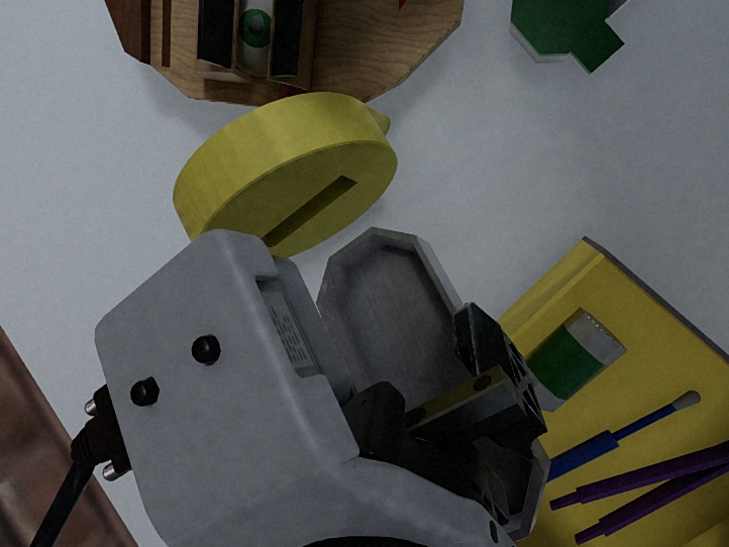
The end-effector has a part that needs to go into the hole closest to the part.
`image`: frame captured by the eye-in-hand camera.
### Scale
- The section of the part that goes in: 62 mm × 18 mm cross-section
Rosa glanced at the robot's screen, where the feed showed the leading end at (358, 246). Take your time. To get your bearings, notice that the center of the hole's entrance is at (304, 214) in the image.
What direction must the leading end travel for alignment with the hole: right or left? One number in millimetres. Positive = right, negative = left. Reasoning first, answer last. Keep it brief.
Leading end at (358, 246), hole at (304, 214)
Gap along the axis ≈ 31.1 mm
Pushed straight in, it lands at (330, 196)
Its miss has a component of 31.1 px right
Scale that way ≈ 1.88 px/mm
Offset = 31.1 / 1.88 = 16.5 mm
Answer: -16.5
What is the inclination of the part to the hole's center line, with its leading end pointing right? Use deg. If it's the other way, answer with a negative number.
+4
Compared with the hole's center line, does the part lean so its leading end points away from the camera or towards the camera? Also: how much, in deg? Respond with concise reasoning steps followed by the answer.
If it were straight, the part would be seen about 75° from end-on
It's seen about 64° from end-on
Its back end leans 75 - 64 = 11° towards the camera, so its leading end points away from the camera
Answer: 11° away
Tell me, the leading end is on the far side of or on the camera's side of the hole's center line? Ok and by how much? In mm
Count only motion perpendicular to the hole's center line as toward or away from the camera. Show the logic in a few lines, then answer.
Leading end at (358, 246), hole at (304, 214)
Gap along the axis ≈ 31.1 mm
Pushed straight in, it lands at (330, 196)
Its miss has a component of 2.9 px towards the camera
Scale that way ≈ 0.73 px/mm
Offset = 2.9 / 0.73 = 4.0 mm
Answer: 4.0 mm to the camera's side
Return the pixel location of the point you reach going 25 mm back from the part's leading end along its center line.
(378, 287)
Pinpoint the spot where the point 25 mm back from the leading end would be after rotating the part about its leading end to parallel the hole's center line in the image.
(382, 287)
